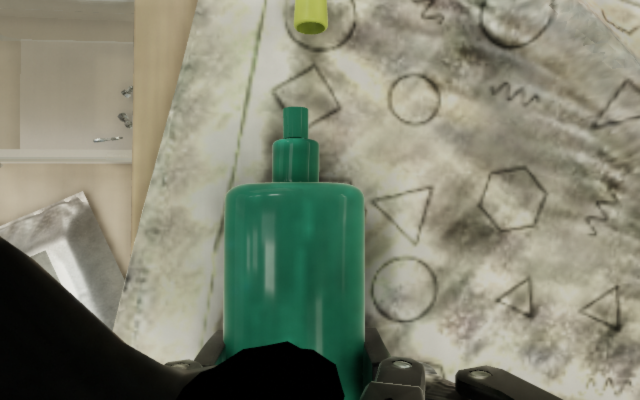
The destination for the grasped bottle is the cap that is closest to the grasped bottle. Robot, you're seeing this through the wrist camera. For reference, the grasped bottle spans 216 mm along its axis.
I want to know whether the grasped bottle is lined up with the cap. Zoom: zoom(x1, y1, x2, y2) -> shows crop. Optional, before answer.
zoom(110, 0, 360, 250)
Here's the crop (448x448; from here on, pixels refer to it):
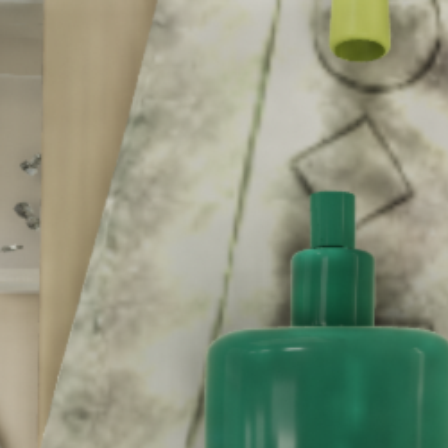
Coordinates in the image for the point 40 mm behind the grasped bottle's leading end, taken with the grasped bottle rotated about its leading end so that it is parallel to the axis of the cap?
(331, 408)
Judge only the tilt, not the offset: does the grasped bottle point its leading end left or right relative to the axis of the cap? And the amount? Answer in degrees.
left, 0.4 degrees
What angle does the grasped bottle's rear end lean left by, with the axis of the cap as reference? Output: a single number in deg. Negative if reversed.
-0.4
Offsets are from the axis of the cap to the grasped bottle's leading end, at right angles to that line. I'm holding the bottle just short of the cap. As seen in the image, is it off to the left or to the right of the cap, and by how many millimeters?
To the left, 5.0 mm
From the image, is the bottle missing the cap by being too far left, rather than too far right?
Yes
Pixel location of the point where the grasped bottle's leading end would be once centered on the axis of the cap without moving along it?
(358, 199)
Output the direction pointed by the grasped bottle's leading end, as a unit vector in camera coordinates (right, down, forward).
[0.00, -1.00, 0.02]
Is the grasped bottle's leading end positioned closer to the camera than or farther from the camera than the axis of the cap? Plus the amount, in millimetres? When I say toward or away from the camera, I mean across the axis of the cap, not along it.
closer, 1.8 mm
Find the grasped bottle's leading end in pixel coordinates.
(332, 196)
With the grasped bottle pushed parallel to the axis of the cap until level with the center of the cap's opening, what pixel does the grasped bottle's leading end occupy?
(333, 45)
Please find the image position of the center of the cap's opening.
(359, 50)
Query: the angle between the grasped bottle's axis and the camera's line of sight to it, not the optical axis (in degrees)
76.4 degrees
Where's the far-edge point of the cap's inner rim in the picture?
(359, 61)
